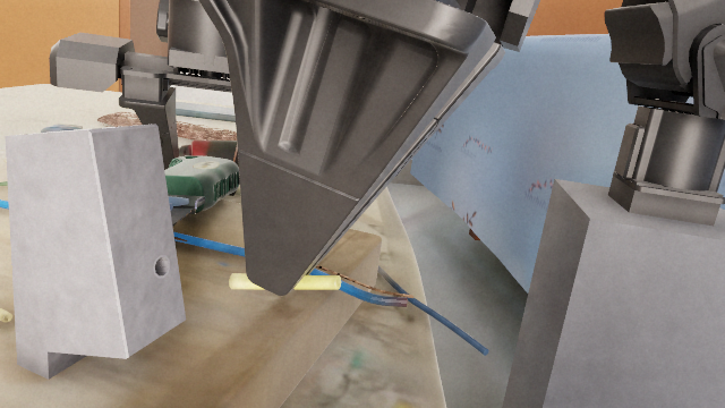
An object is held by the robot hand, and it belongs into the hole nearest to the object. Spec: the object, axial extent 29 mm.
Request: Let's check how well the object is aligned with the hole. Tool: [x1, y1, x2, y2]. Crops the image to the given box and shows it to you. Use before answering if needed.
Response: [130, 148, 390, 408]
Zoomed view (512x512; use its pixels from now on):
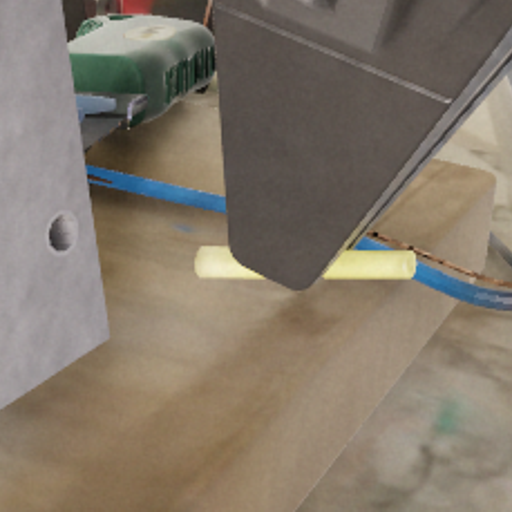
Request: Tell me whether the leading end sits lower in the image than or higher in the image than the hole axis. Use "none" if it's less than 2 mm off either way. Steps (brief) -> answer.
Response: Leading end at (203, 261), hole at (62, 233)
Gap along the axis ≈ 17.0 mm
Pushed straight in, it lands at (91, 258)
Its miss has a component of 23.9 px toward the bottom of the picture
Scale that way ≈ 7.74 px/mm
Offset = 23.9 / 7.74 = 3.1 mm
=> lower
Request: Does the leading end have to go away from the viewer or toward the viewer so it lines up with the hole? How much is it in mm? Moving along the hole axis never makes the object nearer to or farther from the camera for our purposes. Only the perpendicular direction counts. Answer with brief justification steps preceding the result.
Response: Leading end at (203, 261), hole at (62, 233)
Gap along the axis ≈ 17.0 mm
Pushed straight in, it lands at (91, 258)
Its miss has a component of 30.6 px away from the viewer
Scale that way ≈ 4.97 px/mm
Offset = 30.6 / 4.97 = 6.2 mm
=> toward, 6.2 mm
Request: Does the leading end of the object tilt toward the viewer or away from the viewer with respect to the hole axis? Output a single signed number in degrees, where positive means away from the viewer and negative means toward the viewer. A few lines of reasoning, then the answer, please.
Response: If it were straight, the object would be seen about 59° from end-on
It's seen about 59° from end-on
Its rear end leans 59 - 59 = 0°
=> 0
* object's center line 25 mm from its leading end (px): (384, 264)
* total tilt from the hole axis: 1°
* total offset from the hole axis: 6.9 mm
